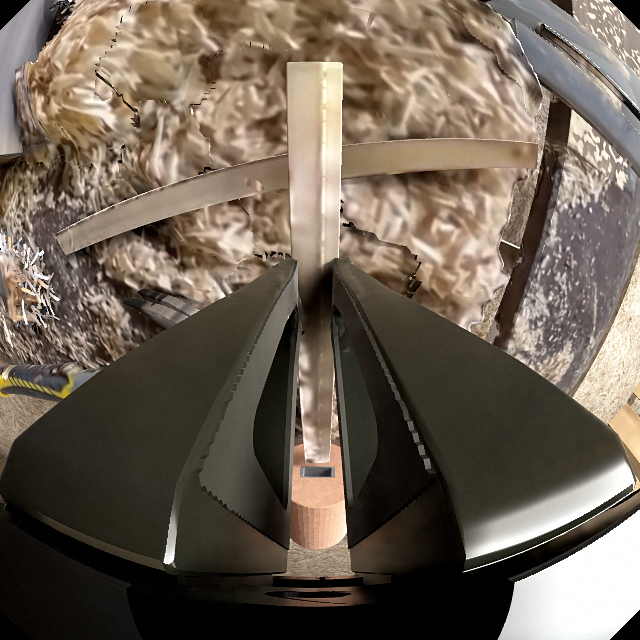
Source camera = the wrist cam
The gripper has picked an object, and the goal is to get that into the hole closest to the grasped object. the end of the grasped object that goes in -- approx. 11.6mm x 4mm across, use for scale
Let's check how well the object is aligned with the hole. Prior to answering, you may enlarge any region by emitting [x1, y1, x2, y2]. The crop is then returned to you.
[250, 380, 360, 490]
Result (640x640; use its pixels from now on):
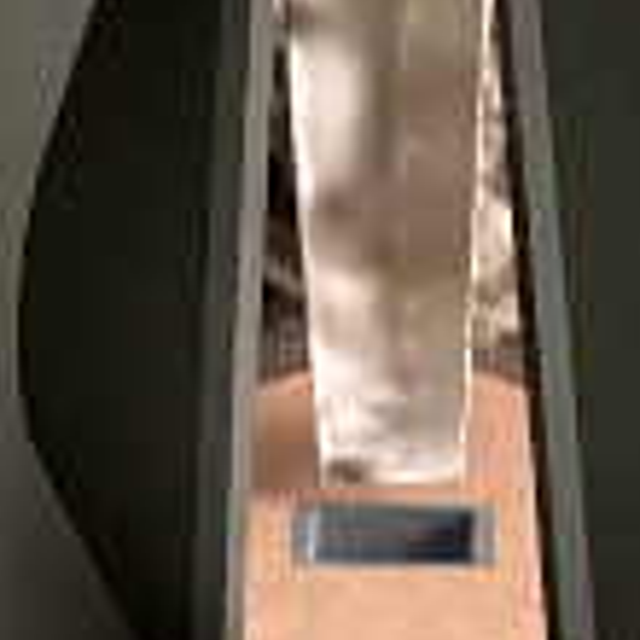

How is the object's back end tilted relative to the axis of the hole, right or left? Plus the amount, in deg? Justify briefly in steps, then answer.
Leading end at [391, 466]
30 mm back along its center line: [386, 188]
If it were straight, that would be at [395, 190]
The difference has a component of 9.2 px left
At about 15.65 px/mm, that's 9.2 / 15.65 = 0.6 mm
Its back end leans asin(0.6 / 30) = 1° that way, so its leading end points right
Final answer: 1° left

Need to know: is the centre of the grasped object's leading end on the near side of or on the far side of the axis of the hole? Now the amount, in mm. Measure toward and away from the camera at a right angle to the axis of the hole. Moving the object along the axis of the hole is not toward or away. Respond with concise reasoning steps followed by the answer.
Leading end at [391, 466], hole at [392, 535]
Gap along the axis ≈ 7.0 mm
Pushed straight in, it lands at [390, 517]
Its miss has a component of 17.2 px to the far side
Scale that way ≈ 10.17 px/mm
Offset = 17.2 / 10.17 = 1.7 mm
Final answer: 1.7 mm to the far side

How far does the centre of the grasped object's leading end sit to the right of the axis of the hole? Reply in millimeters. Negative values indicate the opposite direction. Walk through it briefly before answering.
Leading end at [391, 466], hole at [392, 535]
Gap along the axis ≈ 7.0 mm
Pushed straight in, it lands at [390, 517]
Its miss has a component of 2.9 px left
Scale that way ≈ 12.89 px/mm
Offset = 2.9 / 12.89 = 0.2 mm
Final answer: -0.2

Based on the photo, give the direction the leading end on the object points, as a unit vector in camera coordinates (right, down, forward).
[0.00, 0.90, 0.44]

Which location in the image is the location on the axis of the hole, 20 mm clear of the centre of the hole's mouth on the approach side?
[395, 377]

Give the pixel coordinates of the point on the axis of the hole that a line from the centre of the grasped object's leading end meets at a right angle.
[393, 484]
